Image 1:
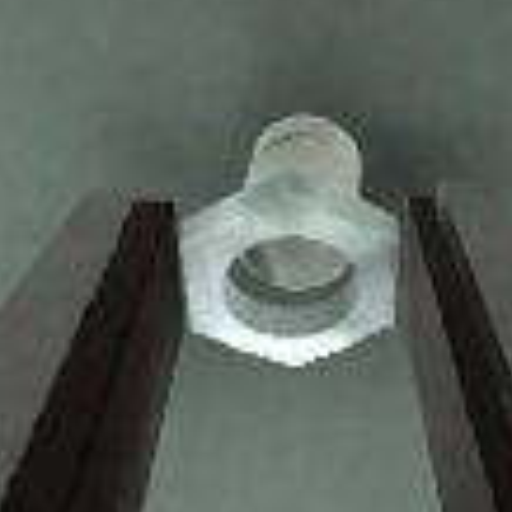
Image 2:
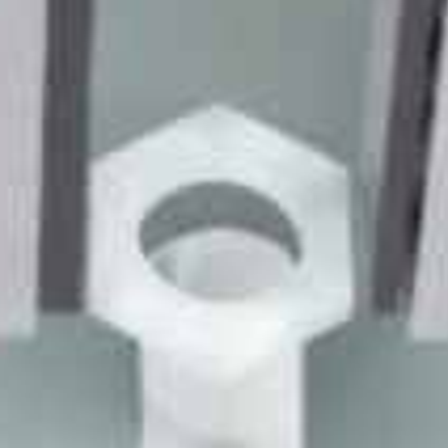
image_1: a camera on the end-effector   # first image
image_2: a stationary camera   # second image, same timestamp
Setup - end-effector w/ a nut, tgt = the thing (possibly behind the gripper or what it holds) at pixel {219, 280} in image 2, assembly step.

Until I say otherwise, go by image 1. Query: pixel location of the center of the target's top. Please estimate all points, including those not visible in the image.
[294, 237]

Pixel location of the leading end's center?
[291, 259]

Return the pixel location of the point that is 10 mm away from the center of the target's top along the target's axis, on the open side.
[286, 291]

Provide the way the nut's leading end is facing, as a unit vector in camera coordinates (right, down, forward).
[-0.04, -0.64, 0.77]

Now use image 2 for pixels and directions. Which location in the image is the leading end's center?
[218, 254]

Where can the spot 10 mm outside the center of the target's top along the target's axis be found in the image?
[218, 174]

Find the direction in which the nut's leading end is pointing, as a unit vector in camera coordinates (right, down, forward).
[-0.07, 0.46, 0.88]

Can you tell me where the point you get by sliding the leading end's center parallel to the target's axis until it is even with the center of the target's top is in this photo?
[218, 287]

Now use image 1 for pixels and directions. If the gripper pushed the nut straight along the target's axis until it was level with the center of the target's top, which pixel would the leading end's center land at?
[293, 243]

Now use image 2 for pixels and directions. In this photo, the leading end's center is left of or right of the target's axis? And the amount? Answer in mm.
0 mm

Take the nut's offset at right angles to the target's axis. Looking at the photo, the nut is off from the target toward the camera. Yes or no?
Yes

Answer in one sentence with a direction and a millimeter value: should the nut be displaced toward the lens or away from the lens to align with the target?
It should be displaced 1 mm away from the lens.

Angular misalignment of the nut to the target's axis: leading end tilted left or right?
left

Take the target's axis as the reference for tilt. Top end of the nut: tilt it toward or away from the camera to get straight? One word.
away

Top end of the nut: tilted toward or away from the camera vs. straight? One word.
toward

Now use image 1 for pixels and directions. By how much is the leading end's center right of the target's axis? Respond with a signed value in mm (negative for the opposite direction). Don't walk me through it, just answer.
0
